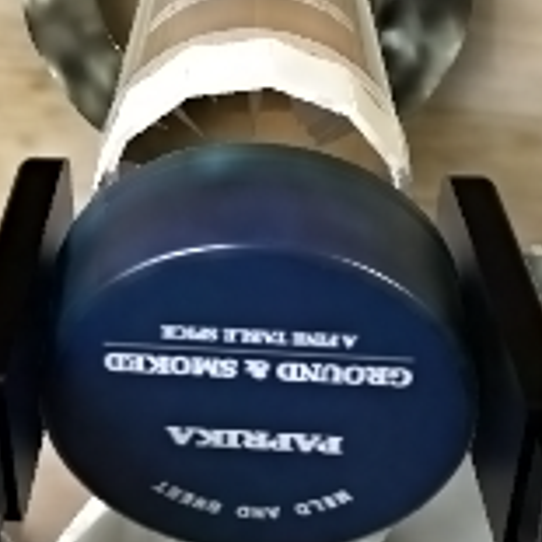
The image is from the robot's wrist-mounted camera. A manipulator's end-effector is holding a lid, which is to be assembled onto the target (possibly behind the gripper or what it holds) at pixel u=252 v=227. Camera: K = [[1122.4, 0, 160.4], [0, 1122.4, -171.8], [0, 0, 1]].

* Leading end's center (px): (253,304)
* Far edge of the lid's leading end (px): (255,445)
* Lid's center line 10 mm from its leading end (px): (254,370)
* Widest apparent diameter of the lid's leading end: 409 px
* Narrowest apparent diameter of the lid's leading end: 302 px
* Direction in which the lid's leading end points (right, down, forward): [0.07, -0.40, 0.91]
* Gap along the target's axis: 14.0 mm
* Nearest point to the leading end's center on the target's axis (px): (253,291)
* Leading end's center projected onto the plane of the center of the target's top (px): (253,238)
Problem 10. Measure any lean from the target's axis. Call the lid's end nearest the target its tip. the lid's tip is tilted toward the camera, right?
yes
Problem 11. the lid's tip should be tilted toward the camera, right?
no
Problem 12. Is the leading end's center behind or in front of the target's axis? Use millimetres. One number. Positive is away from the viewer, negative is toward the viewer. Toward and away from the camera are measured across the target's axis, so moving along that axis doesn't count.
1.8
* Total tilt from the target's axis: 10°
